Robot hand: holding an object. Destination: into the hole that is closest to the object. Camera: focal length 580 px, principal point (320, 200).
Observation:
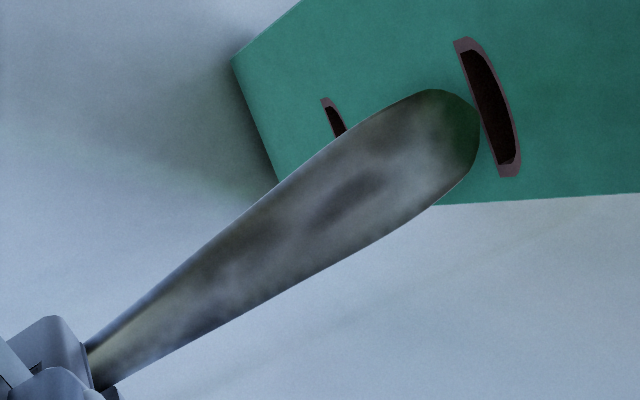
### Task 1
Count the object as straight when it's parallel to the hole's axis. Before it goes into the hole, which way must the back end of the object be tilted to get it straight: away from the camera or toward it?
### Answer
The back end must be tilted 8.3° toward the camera.

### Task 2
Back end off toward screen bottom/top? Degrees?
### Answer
Toward screen bottom, 7.0°
